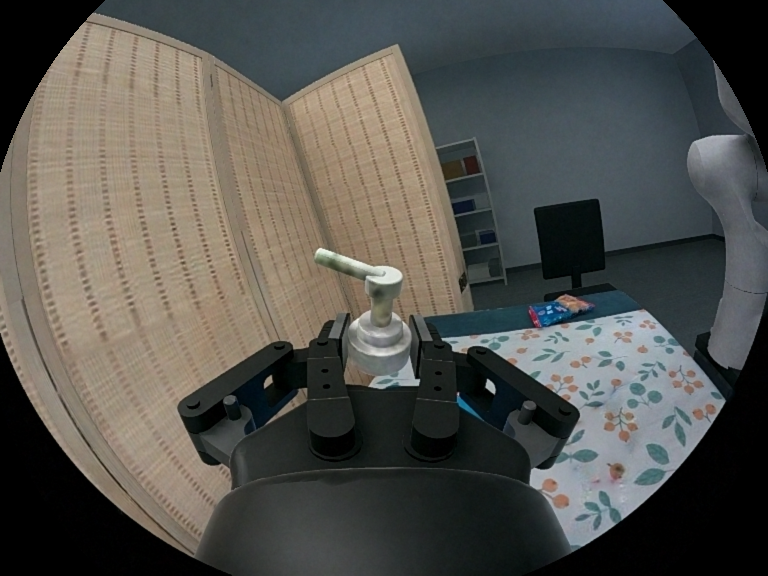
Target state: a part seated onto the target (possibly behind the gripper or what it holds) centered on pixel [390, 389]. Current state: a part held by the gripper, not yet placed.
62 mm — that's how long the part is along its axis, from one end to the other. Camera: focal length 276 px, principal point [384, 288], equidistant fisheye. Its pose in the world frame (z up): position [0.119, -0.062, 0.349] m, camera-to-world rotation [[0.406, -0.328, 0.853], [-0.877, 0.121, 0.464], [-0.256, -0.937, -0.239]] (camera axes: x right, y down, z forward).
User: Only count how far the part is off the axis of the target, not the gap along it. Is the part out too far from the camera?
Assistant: No
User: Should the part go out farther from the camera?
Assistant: Yes
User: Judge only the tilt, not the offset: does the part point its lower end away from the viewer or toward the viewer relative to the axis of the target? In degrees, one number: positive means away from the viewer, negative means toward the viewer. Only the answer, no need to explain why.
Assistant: 21
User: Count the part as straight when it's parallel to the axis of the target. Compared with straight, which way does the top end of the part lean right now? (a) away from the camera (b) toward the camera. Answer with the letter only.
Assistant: b
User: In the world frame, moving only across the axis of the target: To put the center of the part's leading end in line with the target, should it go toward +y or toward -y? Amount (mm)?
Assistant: 1.0 mm +y
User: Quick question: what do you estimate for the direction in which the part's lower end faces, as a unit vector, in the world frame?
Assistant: [0.14, 0.41, -0.90]
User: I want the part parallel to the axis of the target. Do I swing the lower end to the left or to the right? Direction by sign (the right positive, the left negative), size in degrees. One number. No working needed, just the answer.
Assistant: 15
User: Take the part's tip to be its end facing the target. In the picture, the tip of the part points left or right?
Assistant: left
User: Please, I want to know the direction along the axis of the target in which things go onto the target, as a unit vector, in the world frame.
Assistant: [0.00, 0.00, -1.00]
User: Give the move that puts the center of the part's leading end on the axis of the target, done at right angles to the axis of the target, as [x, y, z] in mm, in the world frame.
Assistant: [2.3, 1.0, 0.0]
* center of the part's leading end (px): [378, 353]
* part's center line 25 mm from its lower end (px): [380, 320]
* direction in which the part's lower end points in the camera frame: [-0.07, 0.85, 0.52]
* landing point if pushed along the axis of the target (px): [390, 392]
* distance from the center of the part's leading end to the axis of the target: 2.5 mm
